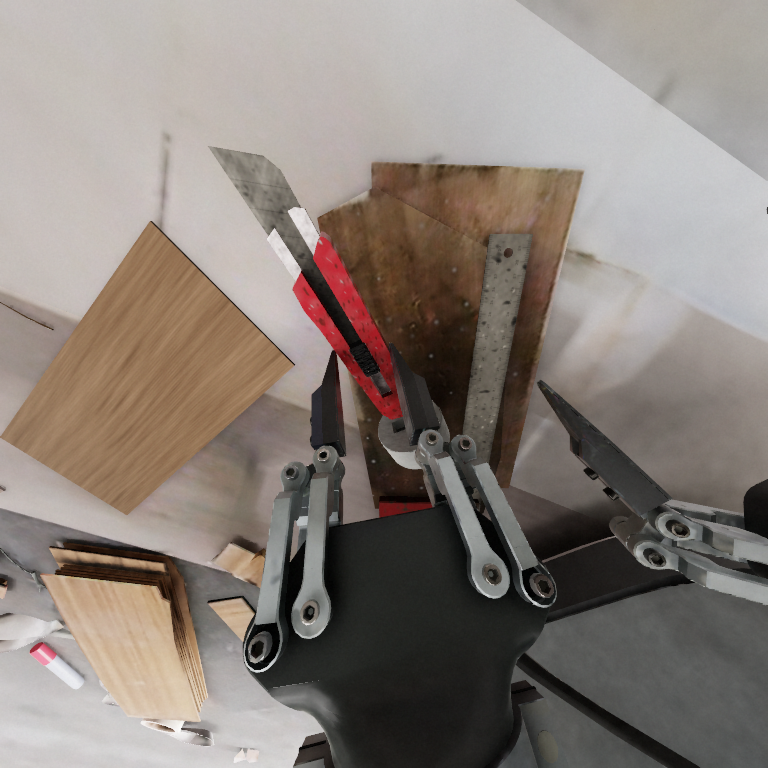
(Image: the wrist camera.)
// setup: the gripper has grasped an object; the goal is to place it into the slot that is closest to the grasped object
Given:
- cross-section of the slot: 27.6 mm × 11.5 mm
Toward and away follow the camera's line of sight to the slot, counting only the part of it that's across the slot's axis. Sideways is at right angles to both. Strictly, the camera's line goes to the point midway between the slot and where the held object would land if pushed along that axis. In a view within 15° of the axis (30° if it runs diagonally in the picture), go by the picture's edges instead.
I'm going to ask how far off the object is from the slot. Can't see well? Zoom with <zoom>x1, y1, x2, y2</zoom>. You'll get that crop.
<zoom>320, 300, 480, 460</zoom>
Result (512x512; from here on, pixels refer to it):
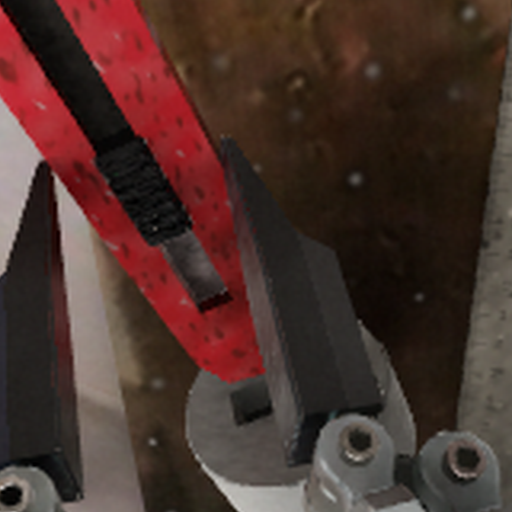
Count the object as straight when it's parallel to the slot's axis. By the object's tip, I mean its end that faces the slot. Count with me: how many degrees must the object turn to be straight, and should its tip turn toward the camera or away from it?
3 degrees, toward the camera.
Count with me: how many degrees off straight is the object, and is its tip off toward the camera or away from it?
3 degrees, away from the camera.
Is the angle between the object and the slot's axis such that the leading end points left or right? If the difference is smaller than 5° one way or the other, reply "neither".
neither
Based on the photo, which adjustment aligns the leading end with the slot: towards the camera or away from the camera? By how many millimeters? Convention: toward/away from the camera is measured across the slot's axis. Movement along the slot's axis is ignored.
1.7 mm towards
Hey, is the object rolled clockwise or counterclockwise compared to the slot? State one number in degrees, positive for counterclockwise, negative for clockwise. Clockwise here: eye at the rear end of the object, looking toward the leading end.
1
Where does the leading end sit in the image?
[265, 357]
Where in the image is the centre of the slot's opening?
[281, 390]
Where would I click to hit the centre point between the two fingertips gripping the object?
[136, 156]
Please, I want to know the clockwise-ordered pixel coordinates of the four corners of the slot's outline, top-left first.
[229, 393], [326, 354], [338, 388], [236, 427]
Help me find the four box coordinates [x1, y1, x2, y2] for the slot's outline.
[229, 354, 338, 427]
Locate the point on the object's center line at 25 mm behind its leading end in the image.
[229, 295]
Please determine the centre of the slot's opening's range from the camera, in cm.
20.2 cm
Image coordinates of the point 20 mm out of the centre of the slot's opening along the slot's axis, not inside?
[253, 342]
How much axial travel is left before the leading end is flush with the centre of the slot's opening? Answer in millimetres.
11.7 mm
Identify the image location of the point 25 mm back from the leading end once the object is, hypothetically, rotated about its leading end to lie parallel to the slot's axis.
[226, 291]
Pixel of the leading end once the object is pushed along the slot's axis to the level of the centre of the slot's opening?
[282, 384]
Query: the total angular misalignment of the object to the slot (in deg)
3
